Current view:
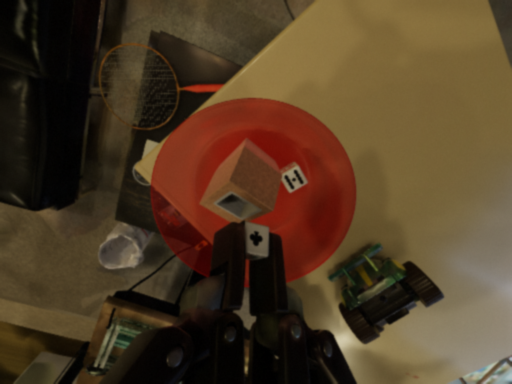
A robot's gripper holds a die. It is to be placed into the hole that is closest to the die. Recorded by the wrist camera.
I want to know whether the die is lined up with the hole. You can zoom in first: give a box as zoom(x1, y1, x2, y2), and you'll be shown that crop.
zoom(170, 150, 300, 280)
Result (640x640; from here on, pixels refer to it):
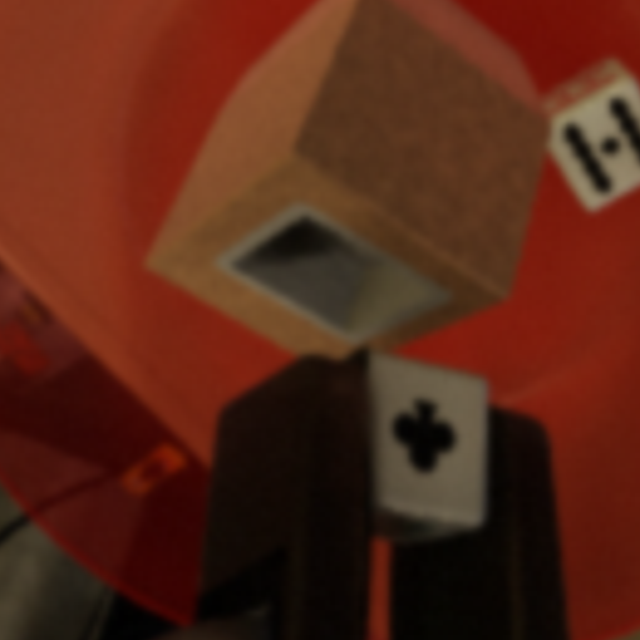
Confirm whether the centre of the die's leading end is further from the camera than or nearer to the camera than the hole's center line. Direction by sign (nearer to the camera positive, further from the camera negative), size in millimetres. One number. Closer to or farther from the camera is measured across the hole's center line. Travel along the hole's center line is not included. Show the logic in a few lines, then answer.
Leading end at (391, 376), hole at (329, 279)
Gap along the axis ≈ 7.8 mm
Pushed straight in, it lands at (409, 317)
Its miss has a component of 10.3 px further from the camera
Scale that way ≈ 4.44 px/mm
Offset = 10.3 / 4.44 = 2.3 mm
Final answer: -2.3
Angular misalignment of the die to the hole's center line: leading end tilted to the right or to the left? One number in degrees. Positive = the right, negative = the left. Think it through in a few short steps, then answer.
Leading end at (391, 376)
10 mm back along its center line: (382, 468)
If it were straight, that would be at (365, 460)
The difference has a component of 20.1 px to the right
At about 9.55 px/mm, that's 20.1 / 9.55 = 2.1 mm
Its back end leans asin(2.1 / 10) = 12° that way, so its leading end points to the left
Final answer: -12
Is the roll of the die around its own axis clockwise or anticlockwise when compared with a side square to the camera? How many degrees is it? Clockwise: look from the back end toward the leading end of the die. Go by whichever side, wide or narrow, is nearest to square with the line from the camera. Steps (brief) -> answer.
Across its leading end, its midline runs from (326, 360) to (452, 392)
Square to the camera, that would run from (319, 370) to (462, 383)
So it's rolled about 27° clockwise
Final answer: clockwise, 27°
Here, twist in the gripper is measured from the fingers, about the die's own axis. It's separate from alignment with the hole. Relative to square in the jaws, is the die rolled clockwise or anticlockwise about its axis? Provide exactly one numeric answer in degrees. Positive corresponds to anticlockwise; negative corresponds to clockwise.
6
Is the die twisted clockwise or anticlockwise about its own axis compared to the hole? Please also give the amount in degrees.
anticlockwise, 6°
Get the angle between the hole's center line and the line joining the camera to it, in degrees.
60°
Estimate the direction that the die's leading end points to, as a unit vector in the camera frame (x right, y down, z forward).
[0.07, -0.89, 0.45]
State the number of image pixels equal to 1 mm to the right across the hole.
9.0
